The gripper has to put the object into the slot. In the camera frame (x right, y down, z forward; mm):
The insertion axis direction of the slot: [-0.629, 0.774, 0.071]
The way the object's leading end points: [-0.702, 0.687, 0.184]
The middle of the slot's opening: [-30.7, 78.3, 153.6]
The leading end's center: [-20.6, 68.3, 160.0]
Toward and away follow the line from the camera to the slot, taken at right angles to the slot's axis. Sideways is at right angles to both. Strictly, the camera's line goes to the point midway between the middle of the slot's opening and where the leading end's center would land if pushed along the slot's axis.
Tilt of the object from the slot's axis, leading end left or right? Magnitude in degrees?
7° left

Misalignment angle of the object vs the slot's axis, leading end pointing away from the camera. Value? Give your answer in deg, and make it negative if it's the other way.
5

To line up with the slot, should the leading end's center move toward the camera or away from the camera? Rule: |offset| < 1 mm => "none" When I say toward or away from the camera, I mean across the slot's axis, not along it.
Toward
